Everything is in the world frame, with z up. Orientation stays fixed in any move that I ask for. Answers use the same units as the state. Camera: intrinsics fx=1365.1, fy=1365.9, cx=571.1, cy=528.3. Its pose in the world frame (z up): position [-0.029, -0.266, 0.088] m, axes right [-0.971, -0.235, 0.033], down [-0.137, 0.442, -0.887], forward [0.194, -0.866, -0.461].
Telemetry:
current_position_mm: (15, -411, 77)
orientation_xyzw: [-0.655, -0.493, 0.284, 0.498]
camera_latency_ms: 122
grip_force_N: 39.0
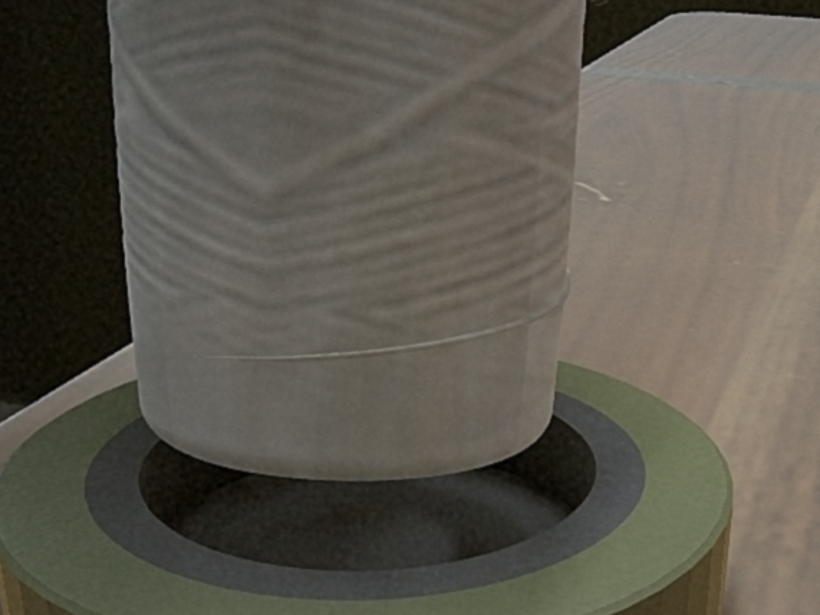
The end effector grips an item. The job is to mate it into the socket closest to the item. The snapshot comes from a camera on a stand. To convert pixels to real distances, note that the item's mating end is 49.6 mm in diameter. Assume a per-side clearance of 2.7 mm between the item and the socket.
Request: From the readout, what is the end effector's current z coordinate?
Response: 77 mm
